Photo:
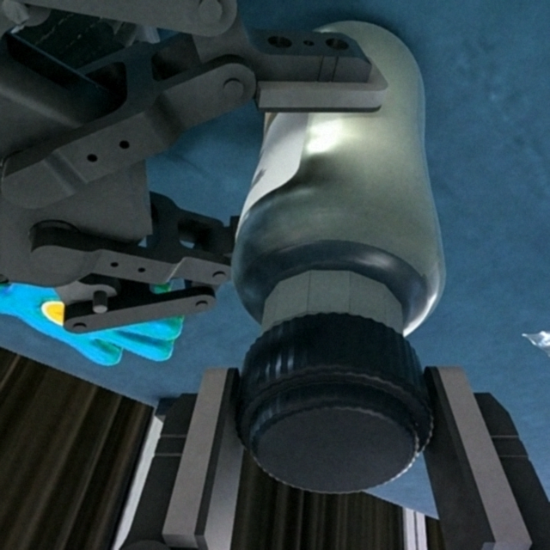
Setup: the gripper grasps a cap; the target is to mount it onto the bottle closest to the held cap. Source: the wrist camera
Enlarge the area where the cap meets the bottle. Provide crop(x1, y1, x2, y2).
crop(210, 270, 460, 520)
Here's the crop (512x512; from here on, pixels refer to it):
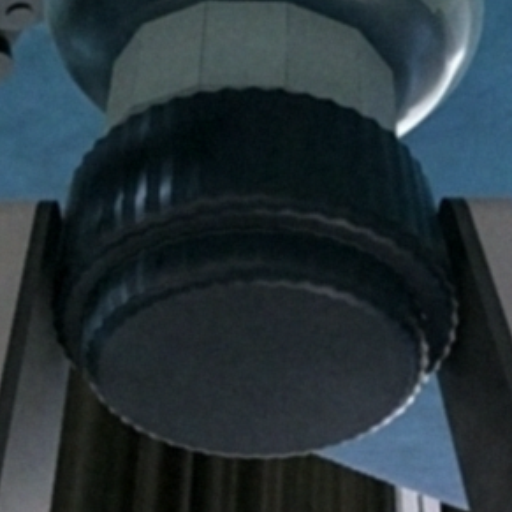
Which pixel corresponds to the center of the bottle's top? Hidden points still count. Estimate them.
(248, 169)
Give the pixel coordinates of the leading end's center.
(245, 216)
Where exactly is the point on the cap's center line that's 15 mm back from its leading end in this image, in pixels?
(252, 331)
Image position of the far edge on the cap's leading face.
(243, 323)
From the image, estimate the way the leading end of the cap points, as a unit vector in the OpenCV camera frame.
[0.05, -0.61, 0.79]
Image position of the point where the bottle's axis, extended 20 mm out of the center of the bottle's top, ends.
(240, 331)
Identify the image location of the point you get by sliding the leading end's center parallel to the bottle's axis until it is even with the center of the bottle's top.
(248, 162)
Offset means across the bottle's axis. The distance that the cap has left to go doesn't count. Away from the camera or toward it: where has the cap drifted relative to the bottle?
Toward it
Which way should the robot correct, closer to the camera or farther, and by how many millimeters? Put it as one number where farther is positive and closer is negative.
+1.6 mm
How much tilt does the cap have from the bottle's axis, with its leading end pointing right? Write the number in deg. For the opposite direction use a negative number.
-5
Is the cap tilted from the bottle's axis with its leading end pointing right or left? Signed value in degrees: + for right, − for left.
-5
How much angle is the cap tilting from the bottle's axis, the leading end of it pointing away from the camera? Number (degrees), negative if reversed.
12
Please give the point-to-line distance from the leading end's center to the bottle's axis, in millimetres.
1.6
